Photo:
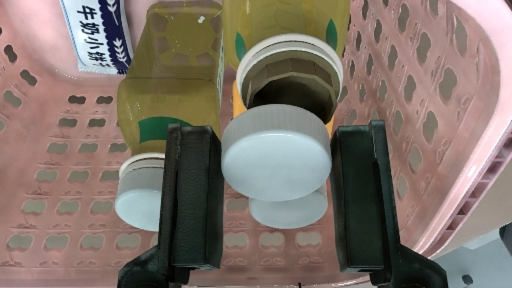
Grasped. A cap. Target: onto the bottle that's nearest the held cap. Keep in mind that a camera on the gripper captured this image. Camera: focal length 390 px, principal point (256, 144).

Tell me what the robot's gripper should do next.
Shift the cap 0.70 cm right and 0.66 cm to the near side. Then slide it straight on.

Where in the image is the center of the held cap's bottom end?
(275, 143)

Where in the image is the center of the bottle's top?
(292, 108)

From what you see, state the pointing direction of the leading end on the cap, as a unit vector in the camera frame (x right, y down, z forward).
[0.01, -0.73, 0.68]

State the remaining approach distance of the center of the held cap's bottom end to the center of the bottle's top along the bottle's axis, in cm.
1.11 cm

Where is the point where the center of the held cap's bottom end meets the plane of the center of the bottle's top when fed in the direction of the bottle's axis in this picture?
(274, 122)
